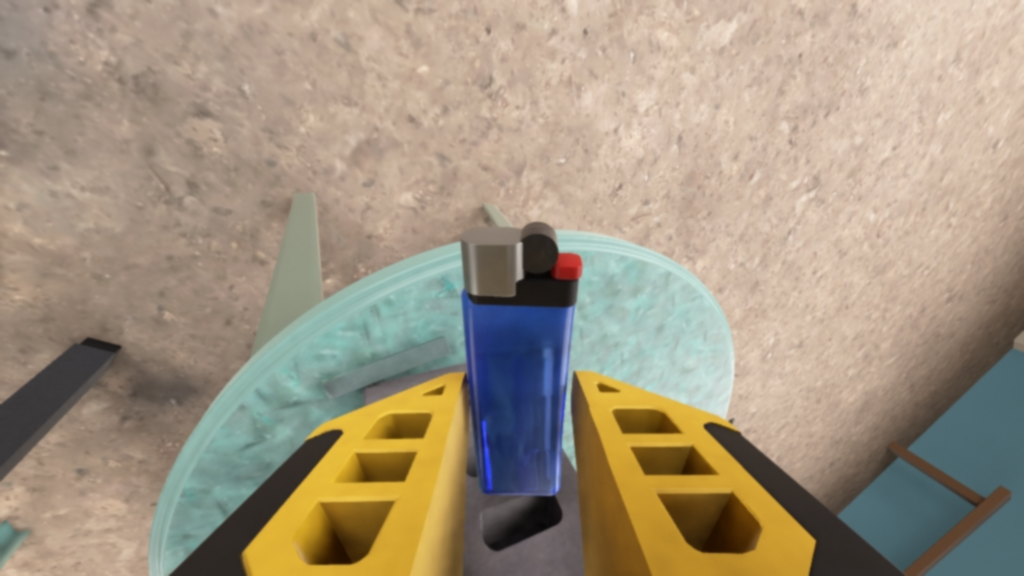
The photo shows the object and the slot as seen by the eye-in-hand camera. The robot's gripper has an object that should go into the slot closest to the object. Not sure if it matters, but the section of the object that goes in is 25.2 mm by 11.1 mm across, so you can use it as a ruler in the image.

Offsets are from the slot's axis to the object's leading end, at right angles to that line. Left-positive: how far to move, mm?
-1 mm

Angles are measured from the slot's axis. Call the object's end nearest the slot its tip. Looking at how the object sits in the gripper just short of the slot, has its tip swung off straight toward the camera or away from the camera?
Its tip has swung 2° away from the camera.

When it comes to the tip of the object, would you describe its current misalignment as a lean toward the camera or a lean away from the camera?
Away

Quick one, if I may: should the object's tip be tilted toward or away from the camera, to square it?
Toward

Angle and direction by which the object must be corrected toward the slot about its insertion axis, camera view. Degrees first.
25° counterclockwise

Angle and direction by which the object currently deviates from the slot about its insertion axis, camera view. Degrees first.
25° clockwise
